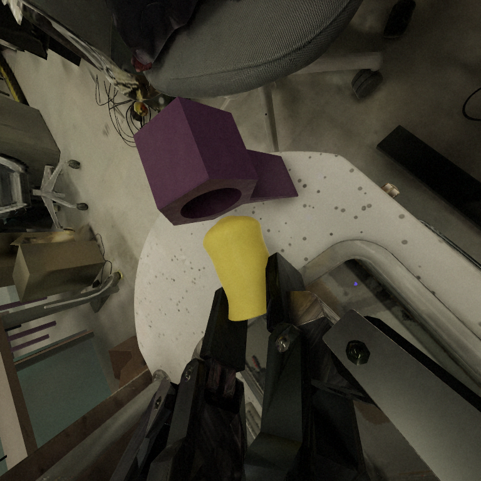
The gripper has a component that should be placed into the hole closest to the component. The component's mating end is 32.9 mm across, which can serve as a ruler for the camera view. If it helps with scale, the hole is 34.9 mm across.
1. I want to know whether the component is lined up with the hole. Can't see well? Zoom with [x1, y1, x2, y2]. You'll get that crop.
[160, 150, 330, 320]
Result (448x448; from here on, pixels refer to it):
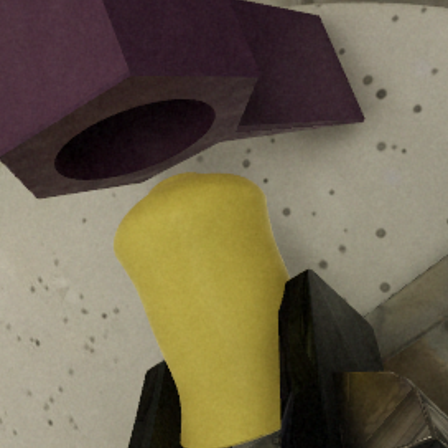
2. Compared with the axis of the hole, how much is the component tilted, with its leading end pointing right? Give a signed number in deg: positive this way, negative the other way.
0
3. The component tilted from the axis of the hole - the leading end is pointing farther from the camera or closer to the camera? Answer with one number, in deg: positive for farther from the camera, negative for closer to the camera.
0
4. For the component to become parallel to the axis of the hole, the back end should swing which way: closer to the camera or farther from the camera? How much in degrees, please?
0°
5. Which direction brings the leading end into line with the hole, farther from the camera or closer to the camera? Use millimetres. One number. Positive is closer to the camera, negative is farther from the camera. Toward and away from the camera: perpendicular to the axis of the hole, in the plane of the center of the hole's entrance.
0.4
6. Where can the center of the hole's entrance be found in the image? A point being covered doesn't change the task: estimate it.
x=137, y=144
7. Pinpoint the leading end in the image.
x=173, y=180
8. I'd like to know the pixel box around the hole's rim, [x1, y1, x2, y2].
[54, 99, 215, 179]
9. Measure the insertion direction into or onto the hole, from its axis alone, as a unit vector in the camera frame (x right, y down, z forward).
[-0.36, -0.93, 0.12]
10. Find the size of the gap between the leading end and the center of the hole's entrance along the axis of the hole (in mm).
9.8
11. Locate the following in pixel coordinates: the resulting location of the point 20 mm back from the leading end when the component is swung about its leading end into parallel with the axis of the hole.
x=207, y=269
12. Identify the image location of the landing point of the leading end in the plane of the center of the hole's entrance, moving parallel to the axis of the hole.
x=156, y=137
